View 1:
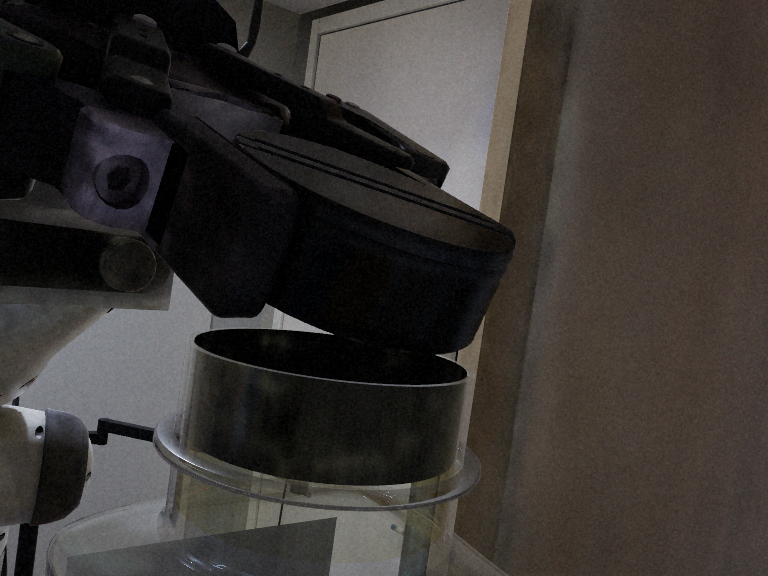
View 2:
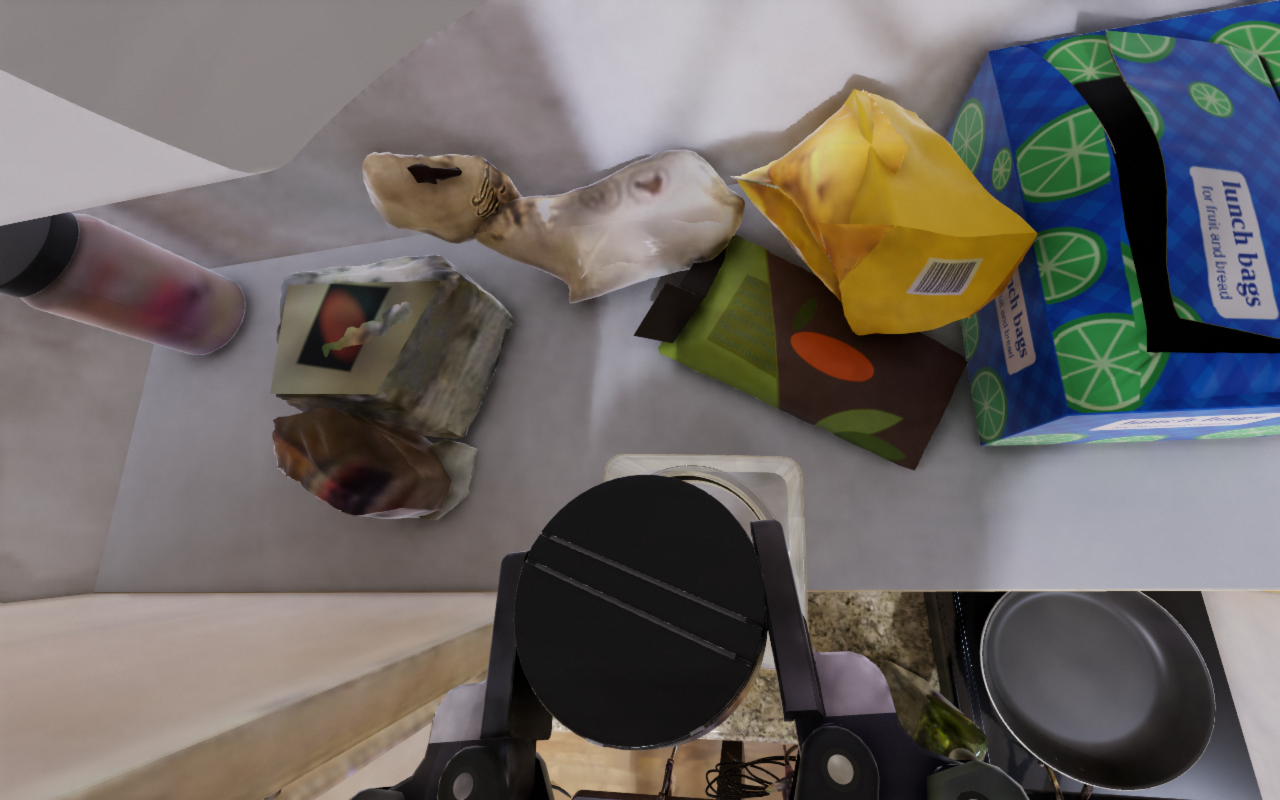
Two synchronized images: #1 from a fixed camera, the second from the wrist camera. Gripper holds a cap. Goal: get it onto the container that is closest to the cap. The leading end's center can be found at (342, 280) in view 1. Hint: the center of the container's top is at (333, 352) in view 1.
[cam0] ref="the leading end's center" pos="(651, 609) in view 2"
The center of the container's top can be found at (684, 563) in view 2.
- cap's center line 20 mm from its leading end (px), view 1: (379, 185)
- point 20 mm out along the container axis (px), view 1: (348, 241)
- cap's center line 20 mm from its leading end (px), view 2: (632, 590)
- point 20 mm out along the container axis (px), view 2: (674, 570)
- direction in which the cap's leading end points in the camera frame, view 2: [0.22, 0.56, 0.80]
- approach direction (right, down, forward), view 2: [0.20, 0.24, 0.95]
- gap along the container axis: 12.4 mm
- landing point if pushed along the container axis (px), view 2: (659, 601)
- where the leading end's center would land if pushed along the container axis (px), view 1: (333, 342)

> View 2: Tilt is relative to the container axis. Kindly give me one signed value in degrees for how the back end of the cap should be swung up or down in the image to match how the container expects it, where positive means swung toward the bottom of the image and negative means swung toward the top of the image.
+20.2°

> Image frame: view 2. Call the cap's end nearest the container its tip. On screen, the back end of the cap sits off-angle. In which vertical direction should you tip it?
Down

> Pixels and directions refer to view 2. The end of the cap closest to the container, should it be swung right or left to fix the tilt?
It should be swung left.

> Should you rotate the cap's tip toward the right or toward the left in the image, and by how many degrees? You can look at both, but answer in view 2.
Toward the left, 1.9°

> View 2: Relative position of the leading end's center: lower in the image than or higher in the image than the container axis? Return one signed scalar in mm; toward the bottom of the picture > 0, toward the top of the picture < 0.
10.0

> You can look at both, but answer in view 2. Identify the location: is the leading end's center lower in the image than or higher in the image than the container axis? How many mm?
lower, 10.0 mm
